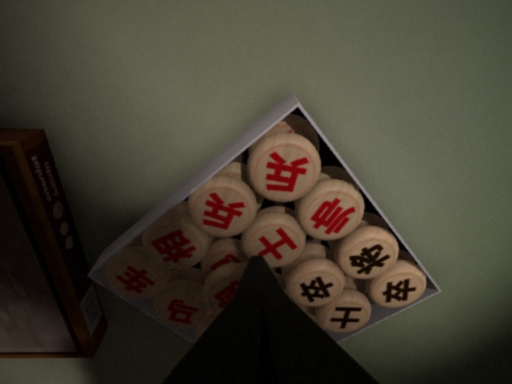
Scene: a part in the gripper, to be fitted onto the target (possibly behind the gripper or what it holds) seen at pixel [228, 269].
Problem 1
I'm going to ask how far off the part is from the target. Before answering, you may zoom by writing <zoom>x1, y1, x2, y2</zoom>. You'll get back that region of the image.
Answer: <zoom>170, 200, 300, 330</zoom>
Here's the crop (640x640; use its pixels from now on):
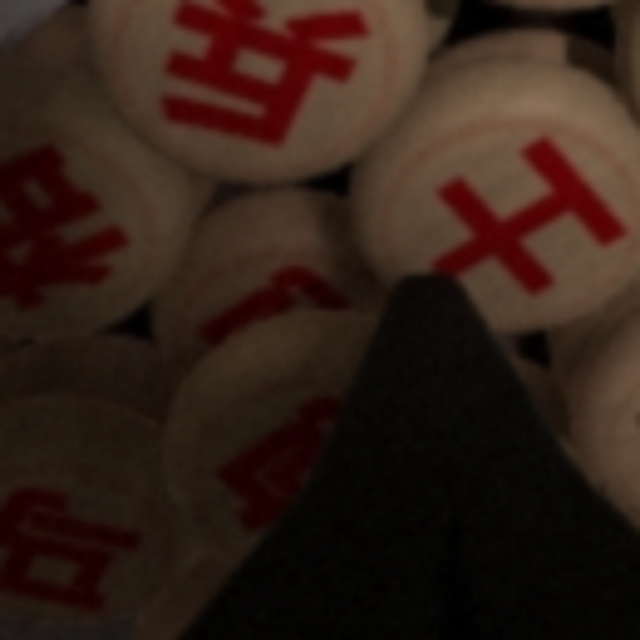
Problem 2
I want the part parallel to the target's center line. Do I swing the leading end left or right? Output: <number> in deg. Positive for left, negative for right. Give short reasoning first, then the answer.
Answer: Leading end at (325, 420)
10 mm back along its center line: (319, 502)
If it were straight, that would be at (321, 512)
The difference has a component of 2.7 px left
At about 12.21 px/mm, that's 2.7 / 12.21 = 0.2 mm
Its tail end leans asin(0.2 / 10) = 1° that way, so its leading end points right
Final answer: 1
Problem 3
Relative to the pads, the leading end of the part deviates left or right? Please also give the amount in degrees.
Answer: Hard to tell from this view: probably between 14 degrees left and 23 degrees right. I'd look again from closer, or from another side.
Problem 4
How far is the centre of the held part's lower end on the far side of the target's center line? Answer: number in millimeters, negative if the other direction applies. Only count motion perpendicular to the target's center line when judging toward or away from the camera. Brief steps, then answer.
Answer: Leading end at (325, 420), target at (290, 341)
Gap along the axis ≈ 9.2 mm
Pushed straight on, it lands at (328, 345)
Its miss has a component of 1.8 px to the far side
Scale that way ≈ 7.97 px/mm
Offset = 1.8 / 7.97 = 0.2 mm
Final answer: 0.2
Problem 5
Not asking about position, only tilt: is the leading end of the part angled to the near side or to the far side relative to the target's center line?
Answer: far side
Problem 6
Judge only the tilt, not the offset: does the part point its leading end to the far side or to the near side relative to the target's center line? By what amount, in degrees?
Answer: 7 degrees to the far side
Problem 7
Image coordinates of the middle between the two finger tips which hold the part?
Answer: (428, 334)
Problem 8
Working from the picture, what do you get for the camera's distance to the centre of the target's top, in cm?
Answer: 14.1 cm
